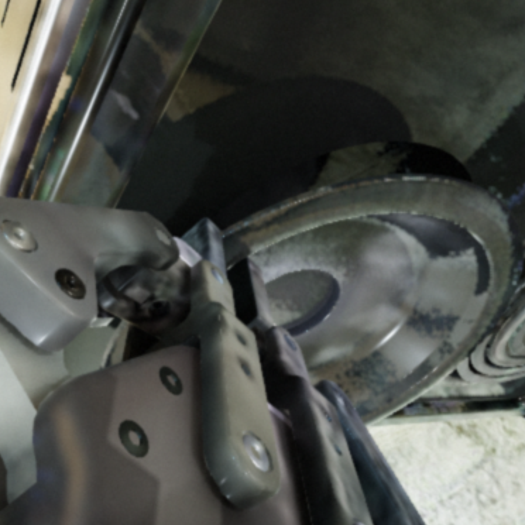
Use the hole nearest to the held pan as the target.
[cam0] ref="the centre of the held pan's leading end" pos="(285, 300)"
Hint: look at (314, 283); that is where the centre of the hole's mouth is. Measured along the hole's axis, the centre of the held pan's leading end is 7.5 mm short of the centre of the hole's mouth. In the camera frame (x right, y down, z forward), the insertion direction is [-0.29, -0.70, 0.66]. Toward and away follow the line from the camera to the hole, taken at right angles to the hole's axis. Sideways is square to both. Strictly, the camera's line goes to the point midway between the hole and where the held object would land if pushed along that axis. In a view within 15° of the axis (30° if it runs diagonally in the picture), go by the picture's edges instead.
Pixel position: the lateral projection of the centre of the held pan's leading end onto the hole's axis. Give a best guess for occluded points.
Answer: (321, 295)
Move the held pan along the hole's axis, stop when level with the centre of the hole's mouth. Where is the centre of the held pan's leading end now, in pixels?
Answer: (279, 288)
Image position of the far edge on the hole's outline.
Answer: (346, 345)
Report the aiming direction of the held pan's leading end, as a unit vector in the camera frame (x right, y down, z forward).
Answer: [-0.23, -0.65, 0.72]
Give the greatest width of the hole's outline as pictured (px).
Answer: 356
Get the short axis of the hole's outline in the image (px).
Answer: 183
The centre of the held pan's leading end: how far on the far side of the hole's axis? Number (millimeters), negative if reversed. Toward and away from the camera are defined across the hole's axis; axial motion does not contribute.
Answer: -12
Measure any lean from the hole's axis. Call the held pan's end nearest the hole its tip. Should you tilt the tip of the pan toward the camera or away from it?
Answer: toward
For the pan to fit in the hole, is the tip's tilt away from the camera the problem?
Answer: Yes
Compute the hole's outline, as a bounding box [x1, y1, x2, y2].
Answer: [150, 140, 473, 378]
